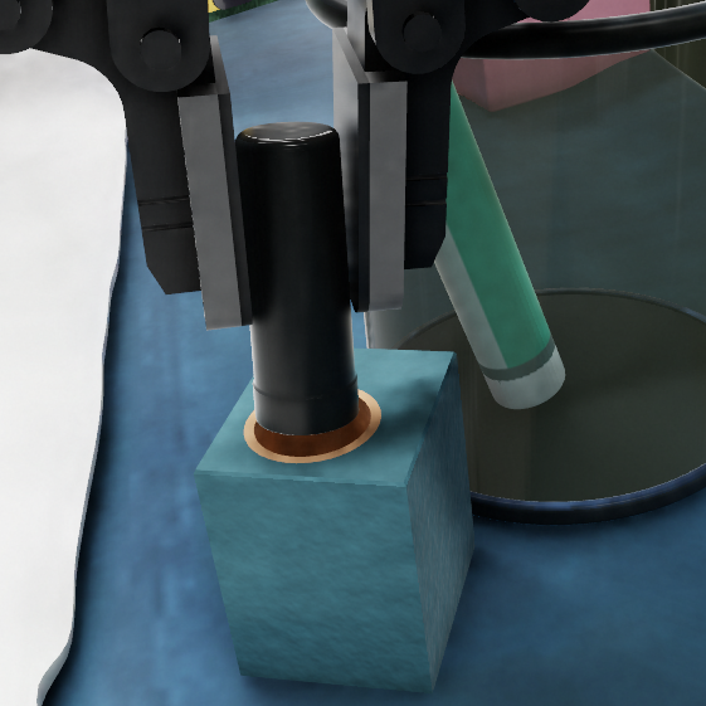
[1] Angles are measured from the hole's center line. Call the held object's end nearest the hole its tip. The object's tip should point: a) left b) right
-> b
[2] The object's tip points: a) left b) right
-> a
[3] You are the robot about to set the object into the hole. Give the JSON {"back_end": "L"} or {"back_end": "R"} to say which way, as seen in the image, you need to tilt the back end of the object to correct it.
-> {"back_end": "L"}
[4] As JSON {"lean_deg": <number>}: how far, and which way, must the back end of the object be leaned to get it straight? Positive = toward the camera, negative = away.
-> {"lean_deg": 9}
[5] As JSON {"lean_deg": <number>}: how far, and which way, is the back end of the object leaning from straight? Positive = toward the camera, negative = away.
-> {"lean_deg": -9}
